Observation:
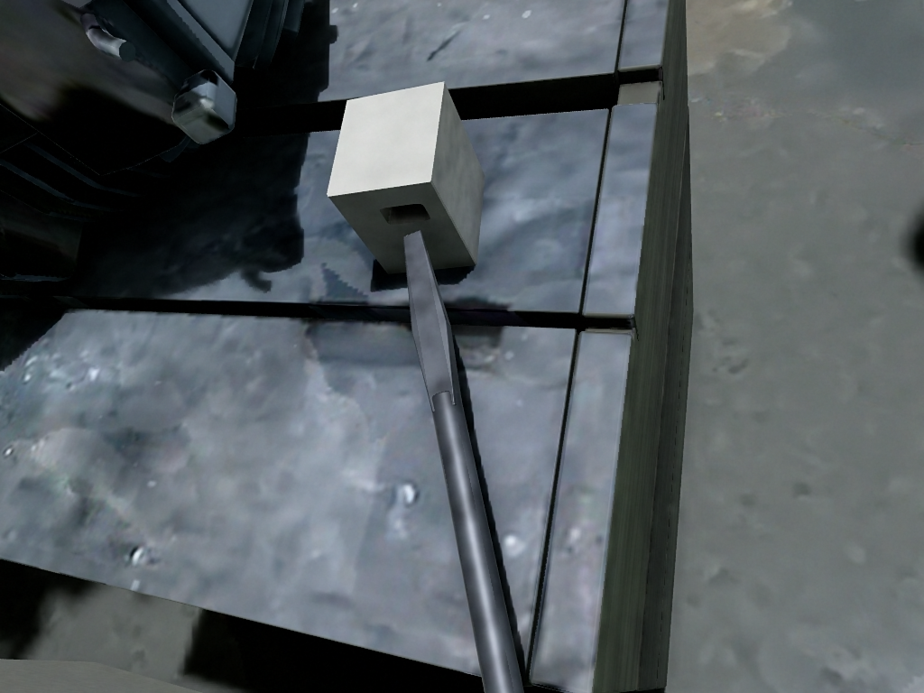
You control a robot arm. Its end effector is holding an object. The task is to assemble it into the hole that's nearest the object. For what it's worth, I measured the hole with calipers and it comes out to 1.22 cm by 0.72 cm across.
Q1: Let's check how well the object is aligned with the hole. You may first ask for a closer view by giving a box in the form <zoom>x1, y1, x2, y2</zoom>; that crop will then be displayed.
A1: <zoom>320, 170, 480, 330</zoom>
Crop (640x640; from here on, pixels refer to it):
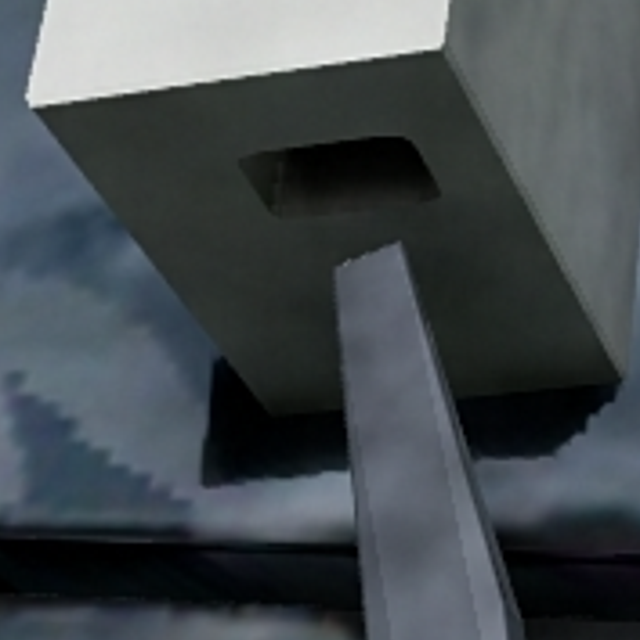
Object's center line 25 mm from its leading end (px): [431, 570]

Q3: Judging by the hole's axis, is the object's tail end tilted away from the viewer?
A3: No

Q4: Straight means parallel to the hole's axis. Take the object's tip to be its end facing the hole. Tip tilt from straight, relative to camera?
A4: 8° away from the camera.

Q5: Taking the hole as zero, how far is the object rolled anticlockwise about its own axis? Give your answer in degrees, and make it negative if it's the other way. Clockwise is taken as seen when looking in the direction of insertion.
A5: 2
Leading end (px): [368, 256]
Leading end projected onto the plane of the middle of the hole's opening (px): [375, 204]

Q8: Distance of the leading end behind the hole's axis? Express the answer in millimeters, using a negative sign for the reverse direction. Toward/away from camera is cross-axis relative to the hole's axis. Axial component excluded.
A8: 2.2

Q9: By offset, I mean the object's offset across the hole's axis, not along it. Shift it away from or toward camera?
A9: Toward
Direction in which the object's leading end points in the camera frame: [-0.19, -0.84, 0.50]
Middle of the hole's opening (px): [339, 178]

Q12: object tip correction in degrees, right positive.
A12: 15

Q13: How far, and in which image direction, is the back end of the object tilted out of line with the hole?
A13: 15° to the right

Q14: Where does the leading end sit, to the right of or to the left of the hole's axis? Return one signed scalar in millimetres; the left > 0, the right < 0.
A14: -2.5
